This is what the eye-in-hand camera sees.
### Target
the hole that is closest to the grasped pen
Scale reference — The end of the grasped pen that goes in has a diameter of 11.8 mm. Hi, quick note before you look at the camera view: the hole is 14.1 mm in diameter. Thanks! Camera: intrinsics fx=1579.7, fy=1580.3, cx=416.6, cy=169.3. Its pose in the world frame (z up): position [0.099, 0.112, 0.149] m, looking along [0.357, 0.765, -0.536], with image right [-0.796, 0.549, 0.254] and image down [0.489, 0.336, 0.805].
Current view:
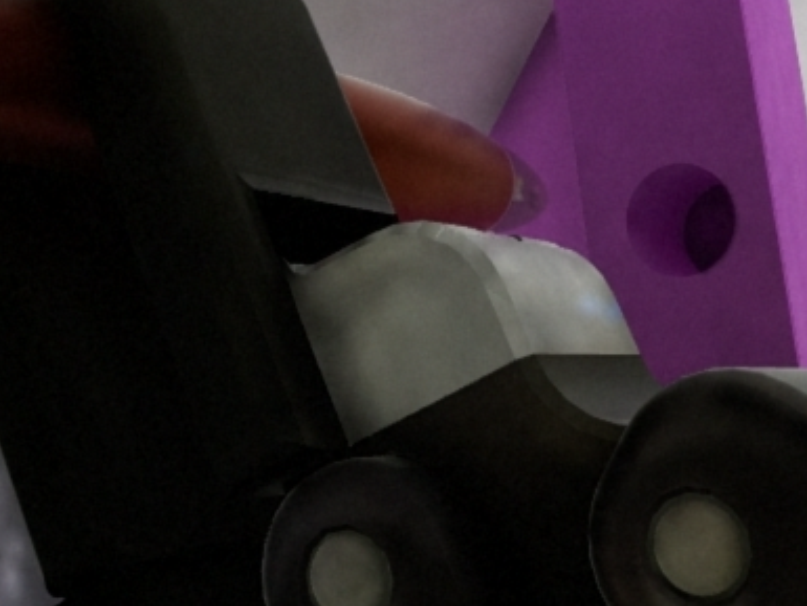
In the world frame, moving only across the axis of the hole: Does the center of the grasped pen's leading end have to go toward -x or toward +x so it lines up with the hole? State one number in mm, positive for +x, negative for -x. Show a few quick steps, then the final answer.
Move toward the bottom of the picture ≈ -1.6 mm, along [0.66, 0.21, 0.73]
Move further from the camera ≈ -5.6 mm, along [0.75, -0.18, -0.63]
x: -1.6 × 0.66 + -5.6 × 0.75 = -5.3 mm
Answer: -5.3
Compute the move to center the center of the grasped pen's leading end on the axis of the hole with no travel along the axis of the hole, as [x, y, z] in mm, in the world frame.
[-5.3, 0.7, 2.4]
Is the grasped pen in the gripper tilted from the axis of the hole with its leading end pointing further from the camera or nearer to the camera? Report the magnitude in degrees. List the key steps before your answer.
If it were straight, the grasped pen would be seen about 24° from end-on
It's seen about 25° from end-on
Its tail end leans 25 - 24 = 1° further from the camera, so its leading end points nearer to the camera
Answer: nearer, 1°
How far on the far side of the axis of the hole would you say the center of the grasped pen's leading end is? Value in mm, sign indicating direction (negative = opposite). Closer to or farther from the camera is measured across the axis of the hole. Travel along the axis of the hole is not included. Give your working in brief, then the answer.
Leading end at (533, 200), hole at (679, 219)
Gap along the axis ≈ 32.1 mm
Pushed straight in, it lands at (634, 222)
Its miss has a component of 43.3 px further from the camera
Scale that way ≈ 7.69 px/mm
Offset = 43.3 / 7.69 = 5.6 mm
Answer: 5.6
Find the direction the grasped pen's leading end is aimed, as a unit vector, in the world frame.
[0.00, 0.97, -0.26]
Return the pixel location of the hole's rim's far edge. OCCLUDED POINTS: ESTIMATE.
(627, 207)
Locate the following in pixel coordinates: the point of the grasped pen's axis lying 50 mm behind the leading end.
(278, 135)
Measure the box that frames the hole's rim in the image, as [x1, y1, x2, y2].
[626, 163, 735, 276]
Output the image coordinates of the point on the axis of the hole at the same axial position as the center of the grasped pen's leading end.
(584, 196)
